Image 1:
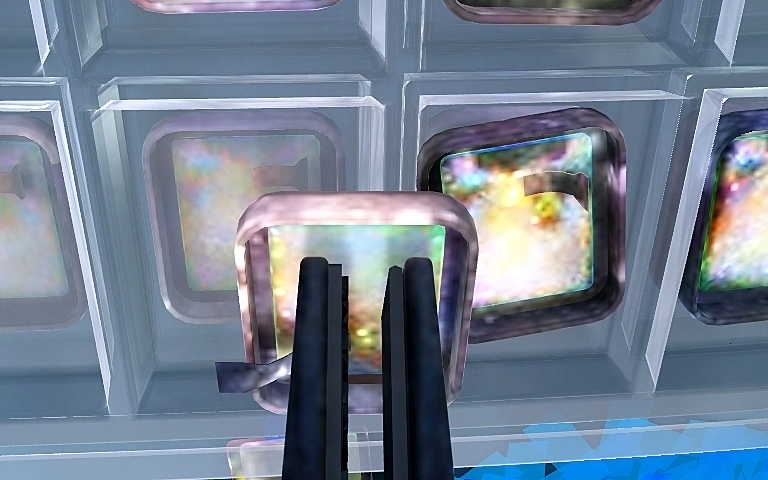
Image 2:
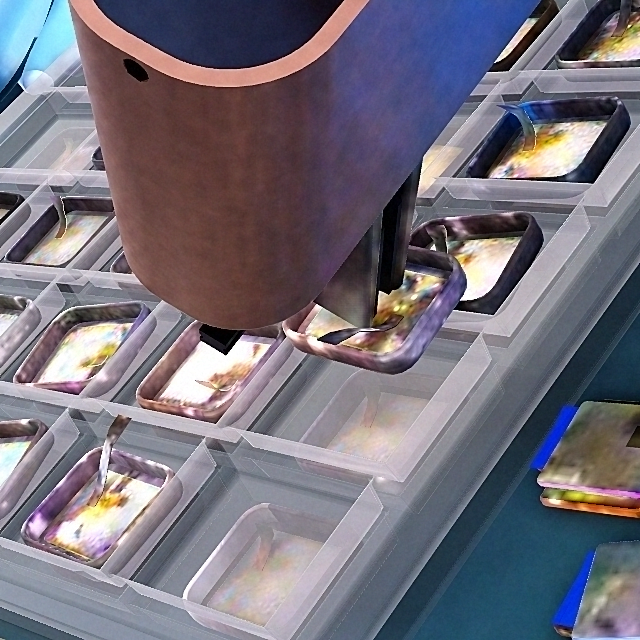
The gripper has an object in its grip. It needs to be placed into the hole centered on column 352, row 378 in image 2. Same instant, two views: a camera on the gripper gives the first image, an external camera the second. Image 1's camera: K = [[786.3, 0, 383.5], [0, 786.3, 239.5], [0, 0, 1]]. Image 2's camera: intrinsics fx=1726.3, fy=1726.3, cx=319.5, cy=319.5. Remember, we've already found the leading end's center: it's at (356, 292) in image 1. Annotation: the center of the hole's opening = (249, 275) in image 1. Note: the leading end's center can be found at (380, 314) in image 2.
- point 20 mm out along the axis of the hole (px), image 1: (242, 338)
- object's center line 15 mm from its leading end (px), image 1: (357, 351)
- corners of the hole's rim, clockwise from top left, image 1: (83, 108), (387, 106), (379, 407), (134, 417)
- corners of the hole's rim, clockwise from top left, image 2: (325, 307), (484, 327), (383, 461), (227, 427)
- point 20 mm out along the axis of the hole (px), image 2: (318, 329)
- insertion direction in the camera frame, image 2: [0.48, 0.71, 0.52]
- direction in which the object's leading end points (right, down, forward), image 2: [0.41, 0.65, 0.64]
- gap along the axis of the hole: 6.4 mm
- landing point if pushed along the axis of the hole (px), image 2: (391, 330)
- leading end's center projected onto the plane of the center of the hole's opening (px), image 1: (354, 274)
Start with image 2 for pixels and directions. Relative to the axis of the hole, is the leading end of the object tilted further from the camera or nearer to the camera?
further
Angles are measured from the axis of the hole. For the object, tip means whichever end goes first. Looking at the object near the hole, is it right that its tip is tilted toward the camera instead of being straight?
No
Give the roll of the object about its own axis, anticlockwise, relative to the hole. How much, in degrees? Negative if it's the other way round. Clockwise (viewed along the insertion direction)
0
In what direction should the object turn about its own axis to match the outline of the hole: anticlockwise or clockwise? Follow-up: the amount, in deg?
0°
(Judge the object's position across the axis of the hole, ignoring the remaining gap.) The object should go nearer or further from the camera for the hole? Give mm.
Nearer, 9.7 mm.
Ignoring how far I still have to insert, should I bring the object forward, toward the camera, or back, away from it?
I should bring it forward.
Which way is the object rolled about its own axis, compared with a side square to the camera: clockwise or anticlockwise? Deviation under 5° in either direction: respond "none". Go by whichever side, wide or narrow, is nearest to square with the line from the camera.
anticlockwise
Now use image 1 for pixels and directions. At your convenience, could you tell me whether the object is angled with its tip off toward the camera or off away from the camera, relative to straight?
Toward
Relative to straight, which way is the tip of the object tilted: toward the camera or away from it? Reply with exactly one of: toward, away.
toward
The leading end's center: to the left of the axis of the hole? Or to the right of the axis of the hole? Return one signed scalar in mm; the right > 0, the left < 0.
+19.5
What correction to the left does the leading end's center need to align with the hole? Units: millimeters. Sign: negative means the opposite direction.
+19.5
